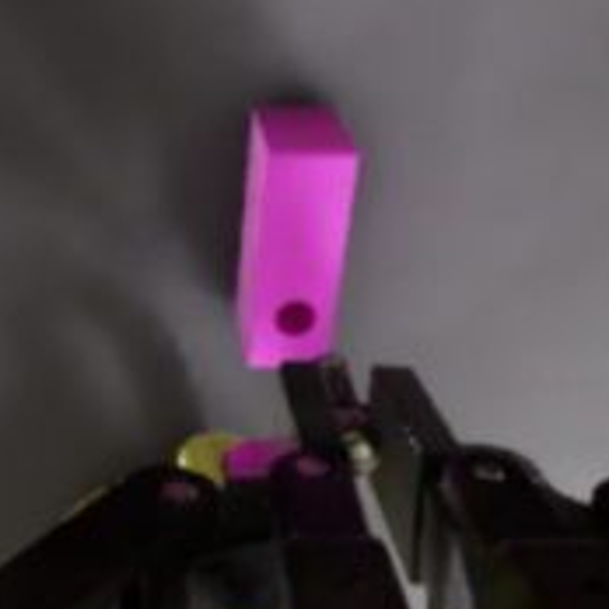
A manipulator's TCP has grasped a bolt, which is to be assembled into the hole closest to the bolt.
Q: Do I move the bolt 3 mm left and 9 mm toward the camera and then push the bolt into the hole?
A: Yes. It's already straight, so go ahead.
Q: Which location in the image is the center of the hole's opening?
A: [295, 318]
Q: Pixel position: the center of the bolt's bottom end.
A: [327, 368]
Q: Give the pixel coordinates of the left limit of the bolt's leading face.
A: [307, 373]
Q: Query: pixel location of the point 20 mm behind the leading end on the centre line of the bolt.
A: [346, 438]
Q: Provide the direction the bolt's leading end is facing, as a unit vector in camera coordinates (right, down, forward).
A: [-0.04, -0.53, 0.85]
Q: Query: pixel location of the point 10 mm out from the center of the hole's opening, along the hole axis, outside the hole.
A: [304, 348]
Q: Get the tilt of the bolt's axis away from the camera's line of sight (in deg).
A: 41 degrees
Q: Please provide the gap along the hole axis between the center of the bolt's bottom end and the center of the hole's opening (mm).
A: 7 mm
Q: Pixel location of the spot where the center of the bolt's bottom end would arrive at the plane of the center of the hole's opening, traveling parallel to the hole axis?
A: [320, 348]
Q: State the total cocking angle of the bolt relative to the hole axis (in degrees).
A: 2 degrees
